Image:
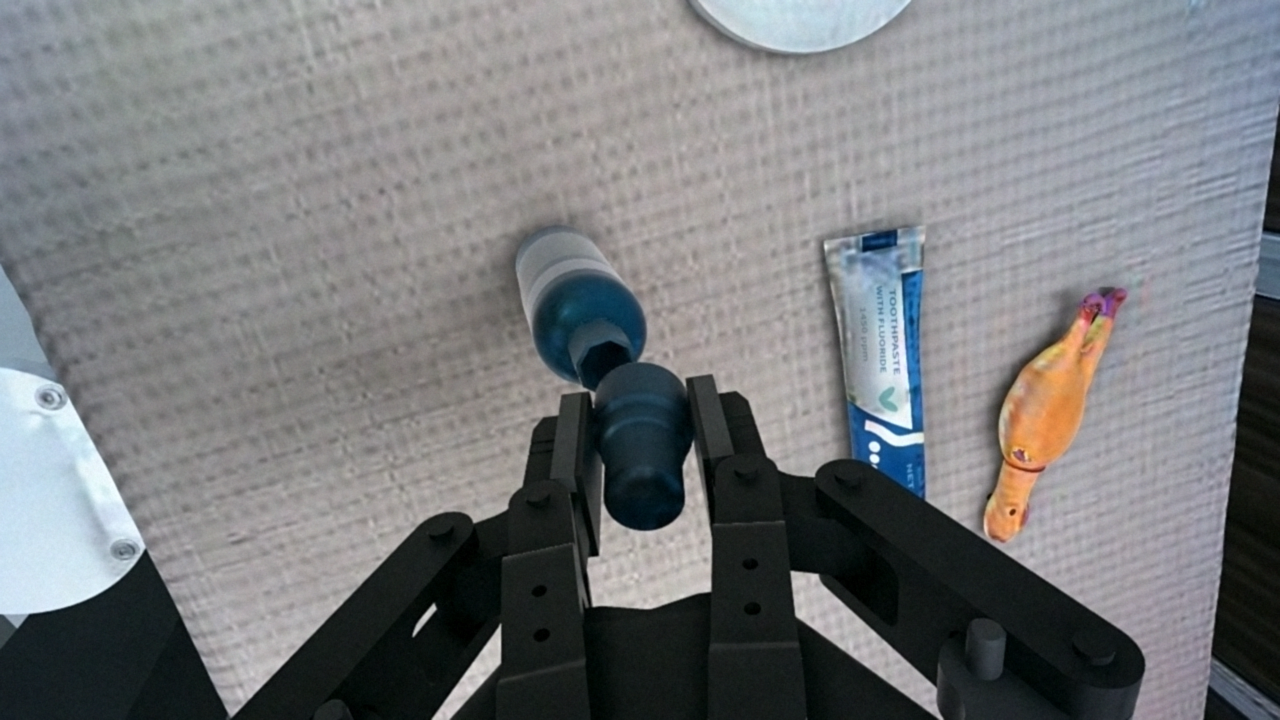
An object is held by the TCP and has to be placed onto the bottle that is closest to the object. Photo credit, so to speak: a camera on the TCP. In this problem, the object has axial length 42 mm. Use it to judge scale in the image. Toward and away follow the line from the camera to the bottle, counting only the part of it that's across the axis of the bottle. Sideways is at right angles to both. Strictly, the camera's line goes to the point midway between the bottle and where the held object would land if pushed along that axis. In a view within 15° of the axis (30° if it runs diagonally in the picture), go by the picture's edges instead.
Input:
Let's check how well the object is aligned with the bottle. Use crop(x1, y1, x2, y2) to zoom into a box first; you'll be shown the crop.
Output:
crop(520, 280, 820, 580)
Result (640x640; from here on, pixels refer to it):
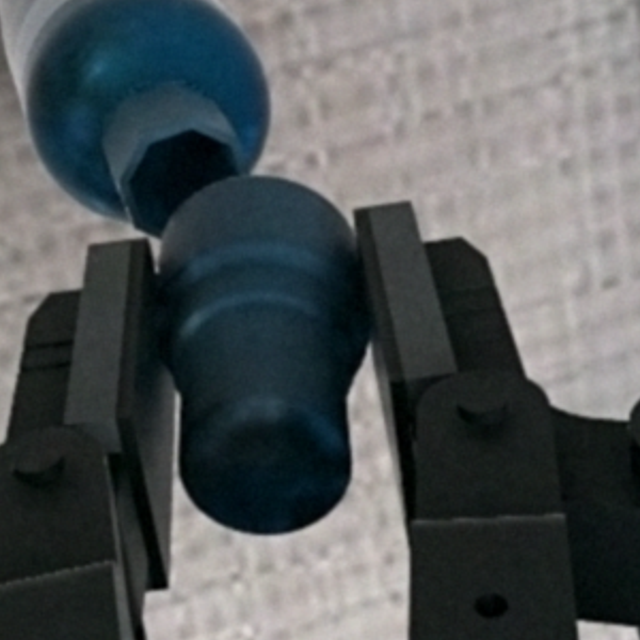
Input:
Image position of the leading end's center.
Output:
[260, 259]
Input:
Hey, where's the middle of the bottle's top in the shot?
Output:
[186, 183]
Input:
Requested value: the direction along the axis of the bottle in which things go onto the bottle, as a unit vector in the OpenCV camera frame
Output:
[-0.21, -0.34, 0.92]
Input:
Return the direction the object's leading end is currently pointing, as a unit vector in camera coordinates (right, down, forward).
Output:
[-0.04, -0.46, 0.89]
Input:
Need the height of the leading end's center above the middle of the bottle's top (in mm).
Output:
29.1
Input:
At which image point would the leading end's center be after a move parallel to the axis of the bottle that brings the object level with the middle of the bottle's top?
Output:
[215, 178]
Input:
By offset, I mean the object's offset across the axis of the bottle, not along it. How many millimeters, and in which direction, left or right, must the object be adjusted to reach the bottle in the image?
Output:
3.8 mm, left
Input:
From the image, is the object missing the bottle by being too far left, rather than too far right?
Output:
No
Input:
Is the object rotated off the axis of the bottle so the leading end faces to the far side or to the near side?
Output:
near side
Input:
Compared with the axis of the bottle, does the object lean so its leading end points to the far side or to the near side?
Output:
near side
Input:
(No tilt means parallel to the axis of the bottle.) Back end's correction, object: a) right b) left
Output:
a
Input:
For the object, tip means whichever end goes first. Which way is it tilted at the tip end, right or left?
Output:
right
